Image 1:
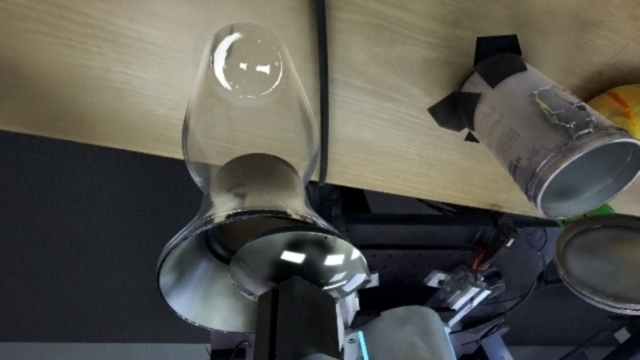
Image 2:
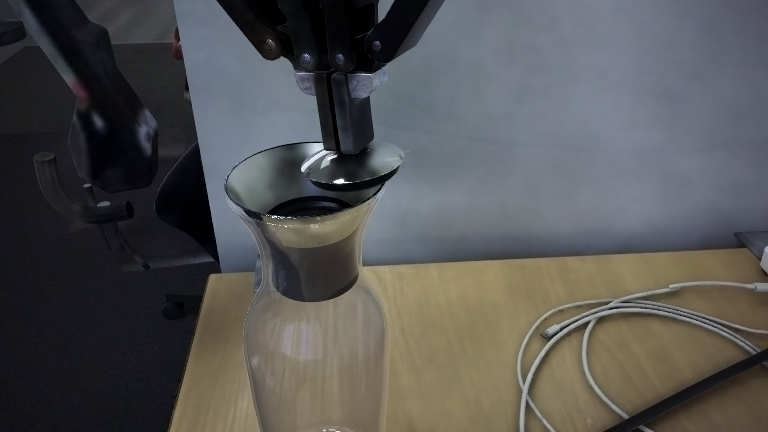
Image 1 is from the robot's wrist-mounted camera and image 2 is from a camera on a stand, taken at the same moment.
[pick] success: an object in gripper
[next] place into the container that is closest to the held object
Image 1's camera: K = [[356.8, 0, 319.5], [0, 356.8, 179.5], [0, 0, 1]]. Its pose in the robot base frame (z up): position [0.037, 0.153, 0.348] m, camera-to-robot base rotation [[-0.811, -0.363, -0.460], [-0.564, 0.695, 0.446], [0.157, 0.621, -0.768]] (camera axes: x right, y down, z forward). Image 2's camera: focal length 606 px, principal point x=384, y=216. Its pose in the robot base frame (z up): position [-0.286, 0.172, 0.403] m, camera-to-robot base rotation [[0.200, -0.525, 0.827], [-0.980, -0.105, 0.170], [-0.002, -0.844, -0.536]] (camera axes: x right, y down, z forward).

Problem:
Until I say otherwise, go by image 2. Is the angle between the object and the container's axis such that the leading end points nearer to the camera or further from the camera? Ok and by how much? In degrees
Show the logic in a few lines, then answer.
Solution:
If it were straight, the object would be seen about 62° from end-on
It's seen about 67° from end-on
Its rear end leans 67 - 62 = 5° further from the camera, so its leading end points nearer to the camera
Answer: nearer, 5 deg

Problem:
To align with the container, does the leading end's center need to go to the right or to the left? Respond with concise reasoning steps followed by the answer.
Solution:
Leading end at x=354, y=174, container at x=305, y=176
Gap along the axis ≈ 5.4 mm
Pushed straight in, it lands at x=354, y=183
Its miss has a component of 48.6 px to the right
Scale that way ≈ 1.99 px/mm
Offset = 48.6 / 1.99 = 24.4 mm
Answer: left

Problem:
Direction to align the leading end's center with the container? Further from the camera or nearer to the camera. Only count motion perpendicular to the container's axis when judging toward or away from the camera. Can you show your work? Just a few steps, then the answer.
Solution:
Image 2: leading end at x=354, y=174, container at x=305, y=176
Image 1: leading end at x=298, y=258, container at x=259, y=284
Let g be the gap along the axis, d the offset away from image 2's camera, and s the offset to the right in image 2
s ≈ 24.4 mm
In image 2 it looks -0.7 mm out along the axis: 0.88 g + 0.47 d - 0.02 s = -0.7
In image 1 it looks 15.3 mm across the axis (right is positive): -0.98 d + 0.22 s = 15.3
Solving: g = 5.2 mm, d = -10.1 mm
Answer: further

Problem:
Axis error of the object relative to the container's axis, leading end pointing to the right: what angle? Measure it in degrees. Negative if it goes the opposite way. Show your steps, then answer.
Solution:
Leading end at x=354, y=174
10 mm back along its center line: x=351, y=155
If it were straight, that would be at x=353, y=155
The difference has a component of 2.2 px to the left
At about 2.06 px/mm, that's 2.2 / 2.06 = 1.1 mm
Its rear end leans asin(1.1 / 10) = 6° that way, so its leading end points to the right
Answer: 6

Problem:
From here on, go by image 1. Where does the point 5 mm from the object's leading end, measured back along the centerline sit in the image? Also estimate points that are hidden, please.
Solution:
x=298, y=269

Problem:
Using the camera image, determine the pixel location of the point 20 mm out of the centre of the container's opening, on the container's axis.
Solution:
x=260, y=328

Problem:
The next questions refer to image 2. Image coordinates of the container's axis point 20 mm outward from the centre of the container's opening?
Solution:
x=302, y=140

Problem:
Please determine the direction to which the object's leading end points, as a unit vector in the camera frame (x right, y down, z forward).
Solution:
[0.12, 0.88, 0.46]

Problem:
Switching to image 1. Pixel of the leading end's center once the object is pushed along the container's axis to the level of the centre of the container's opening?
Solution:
x=297, y=248

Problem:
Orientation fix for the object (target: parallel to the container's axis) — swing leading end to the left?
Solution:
yes

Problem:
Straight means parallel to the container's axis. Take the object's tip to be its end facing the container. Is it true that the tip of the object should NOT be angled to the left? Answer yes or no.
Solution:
no
